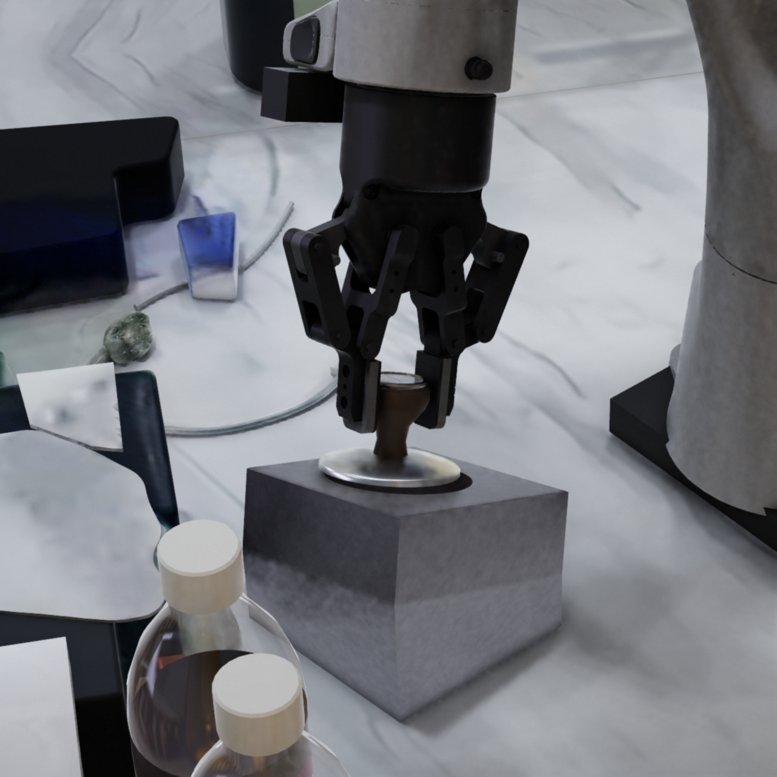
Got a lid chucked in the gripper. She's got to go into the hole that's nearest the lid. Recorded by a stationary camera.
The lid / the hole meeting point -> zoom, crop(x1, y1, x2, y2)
crop(240, 310, 540, 610)
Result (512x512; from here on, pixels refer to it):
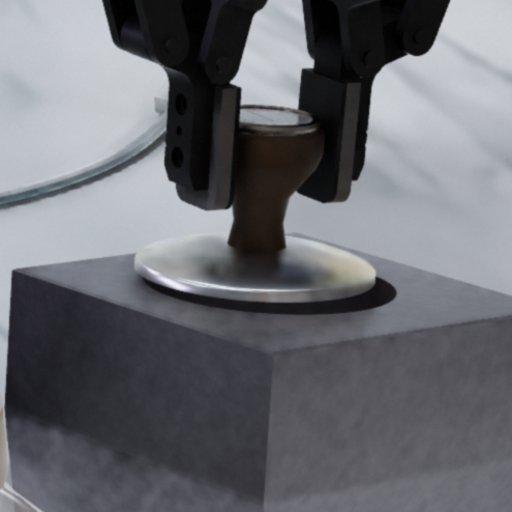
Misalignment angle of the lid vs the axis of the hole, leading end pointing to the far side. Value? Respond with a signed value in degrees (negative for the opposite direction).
1
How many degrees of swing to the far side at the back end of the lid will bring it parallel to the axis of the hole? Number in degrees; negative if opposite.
1
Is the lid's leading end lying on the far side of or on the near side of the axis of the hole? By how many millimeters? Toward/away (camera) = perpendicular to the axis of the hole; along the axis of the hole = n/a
1.8 mm to the far side
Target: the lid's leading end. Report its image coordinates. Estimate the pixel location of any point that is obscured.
[254, 273]
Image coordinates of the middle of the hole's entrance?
[269, 284]
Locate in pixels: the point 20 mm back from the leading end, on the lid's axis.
[259, 207]
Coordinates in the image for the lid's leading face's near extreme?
[252, 301]
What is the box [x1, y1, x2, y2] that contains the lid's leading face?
[134, 245, 375, 302]
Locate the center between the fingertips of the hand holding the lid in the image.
[263, 180]
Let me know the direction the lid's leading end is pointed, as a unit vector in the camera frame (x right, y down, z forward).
[-0.07, 0.98, 0.20]
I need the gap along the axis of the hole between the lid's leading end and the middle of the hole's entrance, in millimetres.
2.8
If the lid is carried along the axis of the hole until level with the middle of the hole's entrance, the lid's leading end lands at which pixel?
[254, 282]
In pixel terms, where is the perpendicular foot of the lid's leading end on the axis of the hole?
[270, 275]
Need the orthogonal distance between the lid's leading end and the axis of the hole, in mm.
5.0
